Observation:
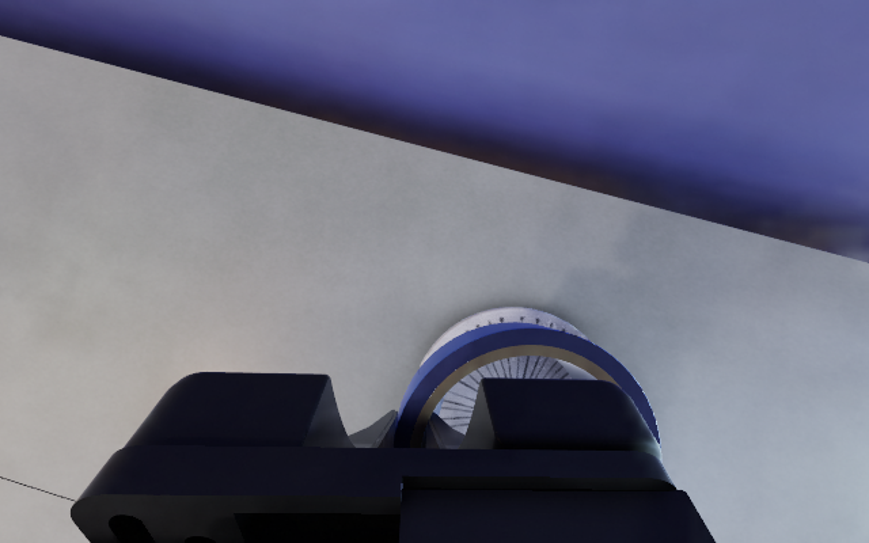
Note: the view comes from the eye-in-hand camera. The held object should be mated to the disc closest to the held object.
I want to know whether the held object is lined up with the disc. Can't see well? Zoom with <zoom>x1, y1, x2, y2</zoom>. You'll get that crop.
<zoom>270, 53, 760, 543</zoom>
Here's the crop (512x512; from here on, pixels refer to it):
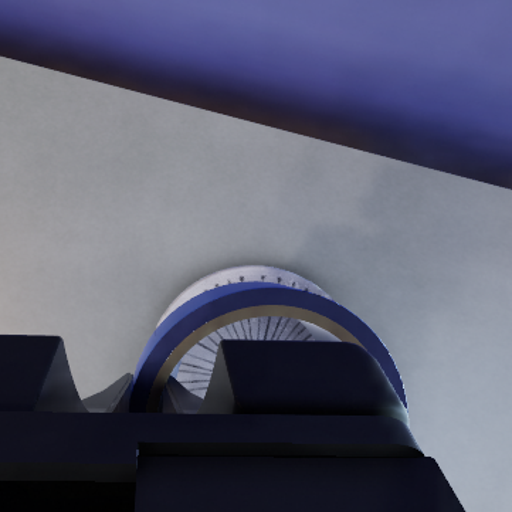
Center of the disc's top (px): (257, 379)
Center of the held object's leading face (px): (252, 399)
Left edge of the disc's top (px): (143, 378)
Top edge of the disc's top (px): (253, 264)
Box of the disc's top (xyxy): [144, 265, 369, 502]
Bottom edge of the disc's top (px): (260, 502)
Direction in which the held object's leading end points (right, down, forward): [-0.06, 0.05, 1.00]
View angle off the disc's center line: 17°
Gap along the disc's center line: 21 mm
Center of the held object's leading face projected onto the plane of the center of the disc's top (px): (243, 386)
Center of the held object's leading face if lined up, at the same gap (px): (267, 391)

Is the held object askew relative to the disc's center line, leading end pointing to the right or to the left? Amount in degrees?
Left, 4°

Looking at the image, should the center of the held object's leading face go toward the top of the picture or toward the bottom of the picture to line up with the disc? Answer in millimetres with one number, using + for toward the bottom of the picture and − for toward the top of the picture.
-3

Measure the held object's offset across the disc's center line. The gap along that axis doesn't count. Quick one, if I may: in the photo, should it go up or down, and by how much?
Up, 3 mm

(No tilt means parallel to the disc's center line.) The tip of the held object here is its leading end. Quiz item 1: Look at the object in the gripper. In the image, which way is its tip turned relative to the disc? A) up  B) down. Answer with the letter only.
A

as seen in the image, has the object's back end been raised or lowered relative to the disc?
it's been lowered.
